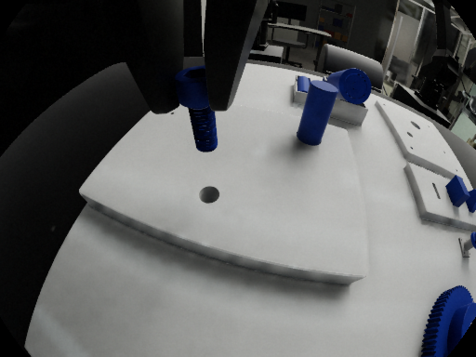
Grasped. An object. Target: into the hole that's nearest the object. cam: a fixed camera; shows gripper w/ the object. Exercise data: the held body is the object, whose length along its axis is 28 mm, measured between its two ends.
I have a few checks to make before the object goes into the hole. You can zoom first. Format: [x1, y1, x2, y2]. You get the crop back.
[110, 50, 300, 240]
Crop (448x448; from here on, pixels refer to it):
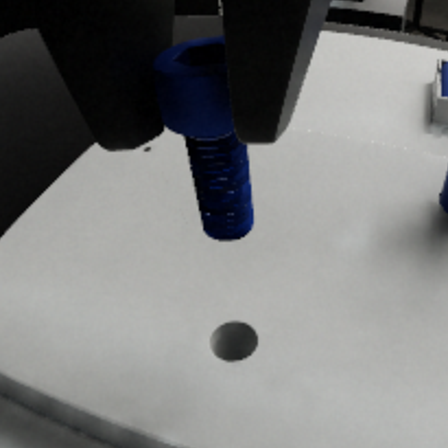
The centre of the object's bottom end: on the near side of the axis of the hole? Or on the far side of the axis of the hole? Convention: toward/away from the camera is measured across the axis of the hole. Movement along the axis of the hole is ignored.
Far side
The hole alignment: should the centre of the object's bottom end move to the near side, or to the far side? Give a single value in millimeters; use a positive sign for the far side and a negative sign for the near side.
-4.9
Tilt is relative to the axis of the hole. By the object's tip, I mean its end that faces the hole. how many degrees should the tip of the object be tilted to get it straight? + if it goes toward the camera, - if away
+4°
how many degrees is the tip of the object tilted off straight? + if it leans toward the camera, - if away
-4°
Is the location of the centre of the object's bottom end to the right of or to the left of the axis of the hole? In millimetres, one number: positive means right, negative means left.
2.0
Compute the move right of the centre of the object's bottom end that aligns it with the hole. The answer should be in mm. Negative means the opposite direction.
-2.0
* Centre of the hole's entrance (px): (233, 340)
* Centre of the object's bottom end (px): (228, 224)
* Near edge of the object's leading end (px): (231, 243)
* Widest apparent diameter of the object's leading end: 52 px
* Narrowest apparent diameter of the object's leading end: 36 px
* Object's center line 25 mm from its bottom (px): (207, 77)
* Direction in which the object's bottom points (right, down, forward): [-0.01, 0.58, 0.82]
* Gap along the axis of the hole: 23.7 mm
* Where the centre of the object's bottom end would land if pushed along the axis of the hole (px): (240, 318)
